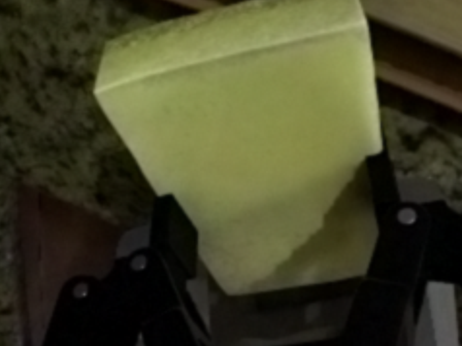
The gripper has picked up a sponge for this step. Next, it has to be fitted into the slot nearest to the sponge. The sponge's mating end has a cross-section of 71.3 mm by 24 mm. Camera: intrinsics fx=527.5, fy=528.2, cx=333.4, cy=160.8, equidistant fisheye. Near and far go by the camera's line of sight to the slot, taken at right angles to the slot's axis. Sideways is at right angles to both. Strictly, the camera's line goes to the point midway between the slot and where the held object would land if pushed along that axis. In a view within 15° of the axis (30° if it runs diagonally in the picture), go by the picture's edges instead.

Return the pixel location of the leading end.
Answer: (310, 261)
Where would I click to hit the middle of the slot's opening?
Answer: (308, 275)
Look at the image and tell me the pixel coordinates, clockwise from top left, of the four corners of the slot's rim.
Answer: (234, 264), (384, 226), (394, 285), (238, 318)
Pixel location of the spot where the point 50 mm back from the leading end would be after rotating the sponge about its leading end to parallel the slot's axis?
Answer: (246, 223)
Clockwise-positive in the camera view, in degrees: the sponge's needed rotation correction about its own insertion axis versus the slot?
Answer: 3°
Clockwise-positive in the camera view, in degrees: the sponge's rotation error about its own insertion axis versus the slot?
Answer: -3°
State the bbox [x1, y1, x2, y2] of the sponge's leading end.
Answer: [228, 222, 399, 300]
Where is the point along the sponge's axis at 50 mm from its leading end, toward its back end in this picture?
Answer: (280, 188)
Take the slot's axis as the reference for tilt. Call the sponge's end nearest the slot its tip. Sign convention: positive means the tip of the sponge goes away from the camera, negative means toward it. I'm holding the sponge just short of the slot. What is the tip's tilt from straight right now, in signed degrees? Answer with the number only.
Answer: 3
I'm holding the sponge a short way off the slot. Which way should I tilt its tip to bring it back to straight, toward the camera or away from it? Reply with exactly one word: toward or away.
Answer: toward
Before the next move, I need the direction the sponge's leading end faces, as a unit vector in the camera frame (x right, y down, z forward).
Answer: [0.16, 0.64, 0.76]
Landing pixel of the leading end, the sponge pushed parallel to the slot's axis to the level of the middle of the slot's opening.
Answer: (320, 268)
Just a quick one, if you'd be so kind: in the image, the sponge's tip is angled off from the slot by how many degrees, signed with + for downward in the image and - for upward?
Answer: +18°
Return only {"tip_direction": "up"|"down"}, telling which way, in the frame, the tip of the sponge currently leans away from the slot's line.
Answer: {"tip_direction": "down"}
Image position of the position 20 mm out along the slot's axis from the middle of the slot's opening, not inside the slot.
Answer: (287, 264)
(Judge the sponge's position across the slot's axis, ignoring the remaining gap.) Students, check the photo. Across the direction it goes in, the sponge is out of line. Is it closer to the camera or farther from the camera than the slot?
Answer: Closer
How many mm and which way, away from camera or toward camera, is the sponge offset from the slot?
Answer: 3.2 mm toward the camera.
